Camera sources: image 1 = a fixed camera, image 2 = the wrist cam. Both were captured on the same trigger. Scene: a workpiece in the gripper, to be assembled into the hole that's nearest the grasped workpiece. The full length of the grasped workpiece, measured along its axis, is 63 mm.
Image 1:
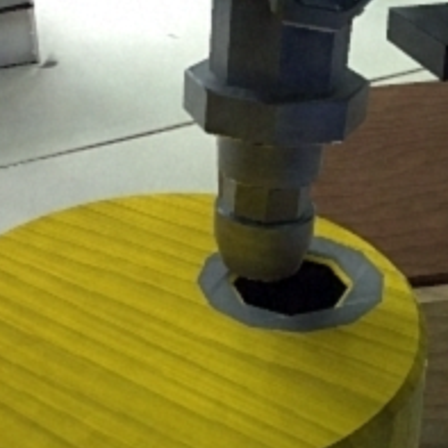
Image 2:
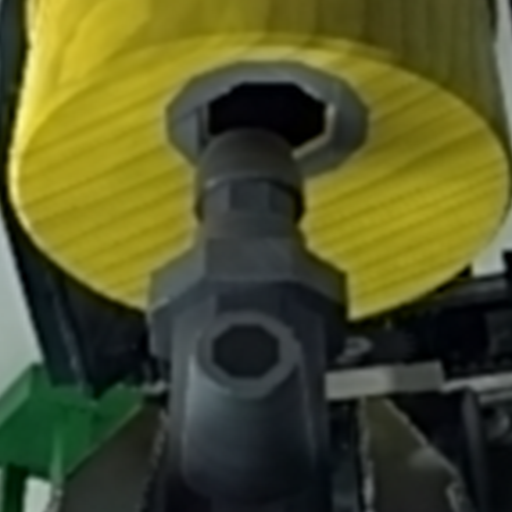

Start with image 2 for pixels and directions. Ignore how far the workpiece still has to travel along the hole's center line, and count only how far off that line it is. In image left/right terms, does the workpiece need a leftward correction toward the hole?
No
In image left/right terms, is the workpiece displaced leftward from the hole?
Yes
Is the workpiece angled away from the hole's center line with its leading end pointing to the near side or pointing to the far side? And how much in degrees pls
far side, 5 deg
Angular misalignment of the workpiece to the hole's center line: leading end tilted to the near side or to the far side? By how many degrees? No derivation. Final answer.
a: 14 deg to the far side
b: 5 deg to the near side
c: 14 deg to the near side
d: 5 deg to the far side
d
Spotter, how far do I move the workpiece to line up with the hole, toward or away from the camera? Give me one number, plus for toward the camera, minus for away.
+3.1 mm
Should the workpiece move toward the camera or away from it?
toward
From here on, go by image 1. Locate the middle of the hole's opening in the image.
(290,278)
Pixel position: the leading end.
(260,262)
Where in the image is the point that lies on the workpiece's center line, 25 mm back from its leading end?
(277,65)
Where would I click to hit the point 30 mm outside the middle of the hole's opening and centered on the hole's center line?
(293,40)
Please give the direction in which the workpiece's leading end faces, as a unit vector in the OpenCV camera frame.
[-0.02, 0.92, 0.39]
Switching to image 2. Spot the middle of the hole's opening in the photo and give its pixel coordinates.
(266,125)
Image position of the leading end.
(249,155)
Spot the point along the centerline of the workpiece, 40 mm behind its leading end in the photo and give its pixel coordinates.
(249,477)
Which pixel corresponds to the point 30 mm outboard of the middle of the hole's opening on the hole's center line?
(270,367)
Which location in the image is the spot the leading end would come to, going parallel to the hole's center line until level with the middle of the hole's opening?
(249,142)
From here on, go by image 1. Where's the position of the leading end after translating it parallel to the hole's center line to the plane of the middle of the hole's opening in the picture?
(260,275)
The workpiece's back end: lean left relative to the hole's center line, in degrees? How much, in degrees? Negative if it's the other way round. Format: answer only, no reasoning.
-4
